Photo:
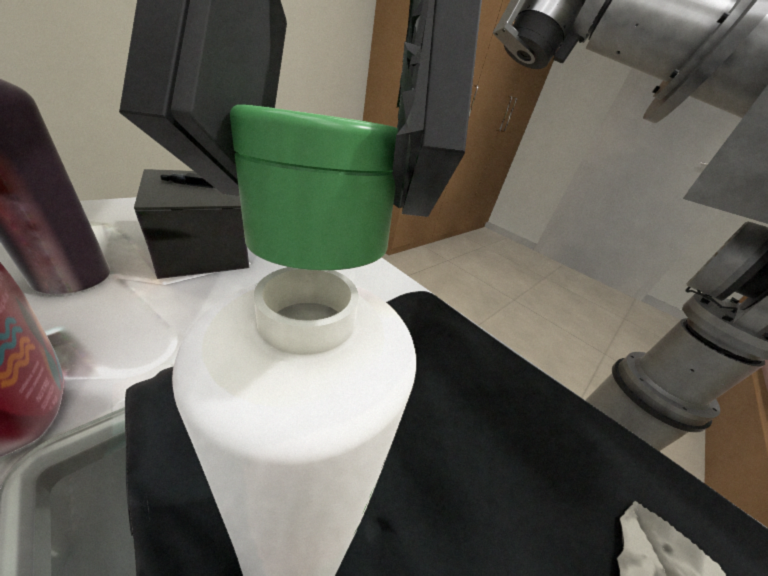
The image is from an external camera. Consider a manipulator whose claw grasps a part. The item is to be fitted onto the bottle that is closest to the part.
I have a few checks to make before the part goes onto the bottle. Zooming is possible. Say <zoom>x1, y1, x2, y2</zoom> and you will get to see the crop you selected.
<zoom>80, 30, 460, 410</zoom>
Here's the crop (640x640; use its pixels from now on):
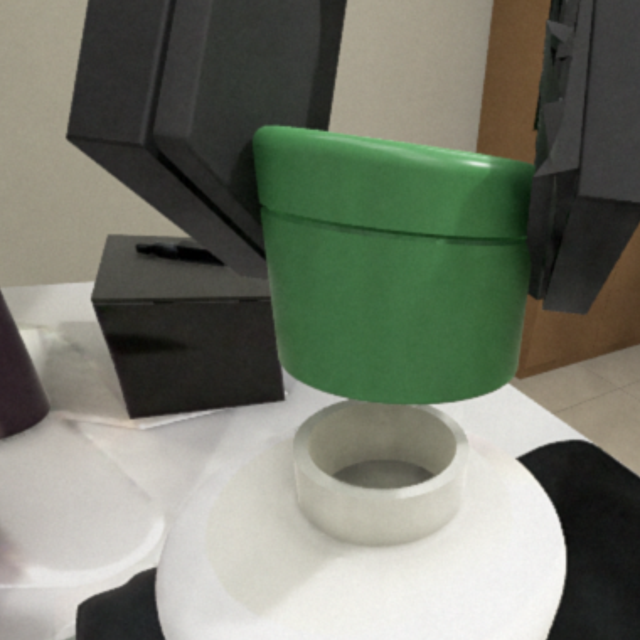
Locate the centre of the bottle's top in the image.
(385, 441)
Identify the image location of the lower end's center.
(404, 356)
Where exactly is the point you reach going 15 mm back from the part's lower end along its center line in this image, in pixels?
(406, 243)
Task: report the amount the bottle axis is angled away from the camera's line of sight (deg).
53°
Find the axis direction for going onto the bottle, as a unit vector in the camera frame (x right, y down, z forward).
[-0.17, 0.81, 0.57]
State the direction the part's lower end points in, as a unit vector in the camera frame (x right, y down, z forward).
[-0.12, 0.87, 0.48]
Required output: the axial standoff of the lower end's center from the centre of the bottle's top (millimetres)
14 mm
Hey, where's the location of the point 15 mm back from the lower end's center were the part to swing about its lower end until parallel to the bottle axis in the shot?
(410, 246)
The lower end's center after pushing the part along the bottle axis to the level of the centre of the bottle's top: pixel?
(400, 437)
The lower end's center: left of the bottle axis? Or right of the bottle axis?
right
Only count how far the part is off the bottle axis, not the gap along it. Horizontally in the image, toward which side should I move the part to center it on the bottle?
The left.
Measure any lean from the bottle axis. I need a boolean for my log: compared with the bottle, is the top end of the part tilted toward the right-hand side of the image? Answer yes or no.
no
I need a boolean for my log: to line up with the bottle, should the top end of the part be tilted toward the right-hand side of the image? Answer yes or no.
yes
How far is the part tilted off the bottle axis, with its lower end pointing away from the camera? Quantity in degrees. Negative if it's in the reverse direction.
-7
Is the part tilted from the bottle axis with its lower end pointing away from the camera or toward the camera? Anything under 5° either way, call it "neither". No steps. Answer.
toward
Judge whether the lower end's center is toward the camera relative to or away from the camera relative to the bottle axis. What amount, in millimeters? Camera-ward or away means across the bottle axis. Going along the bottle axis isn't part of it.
away, 1 mm
